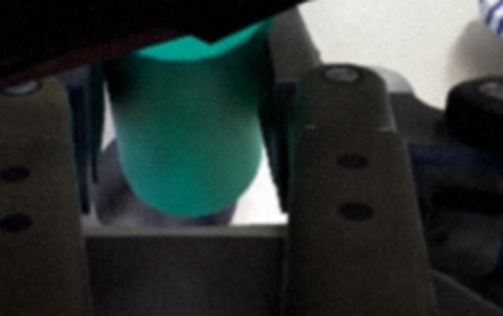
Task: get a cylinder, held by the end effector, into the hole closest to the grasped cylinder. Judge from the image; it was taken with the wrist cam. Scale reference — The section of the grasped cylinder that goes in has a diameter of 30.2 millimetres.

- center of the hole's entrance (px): [165, 186]
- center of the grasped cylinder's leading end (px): [191, 149]
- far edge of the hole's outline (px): [176, 119]
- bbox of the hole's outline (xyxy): [91, 119, 238, 259]
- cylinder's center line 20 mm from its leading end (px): [187, 103]
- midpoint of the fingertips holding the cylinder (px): [184, 54]
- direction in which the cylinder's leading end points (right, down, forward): [0.03, 0.62, 0.78]
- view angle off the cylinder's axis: 25.8°
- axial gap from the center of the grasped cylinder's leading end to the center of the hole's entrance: 14.2 mm
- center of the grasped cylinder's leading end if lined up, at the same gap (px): [169, 158]
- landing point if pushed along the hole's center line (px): [186, 177]

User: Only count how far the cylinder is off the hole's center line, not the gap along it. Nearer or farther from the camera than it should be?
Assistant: farther

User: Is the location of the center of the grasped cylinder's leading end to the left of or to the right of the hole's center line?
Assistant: right

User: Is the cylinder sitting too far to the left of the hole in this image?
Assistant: No

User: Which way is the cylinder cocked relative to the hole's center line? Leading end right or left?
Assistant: right

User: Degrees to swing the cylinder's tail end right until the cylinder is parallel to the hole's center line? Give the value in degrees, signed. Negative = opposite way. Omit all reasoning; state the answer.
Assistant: +6.4
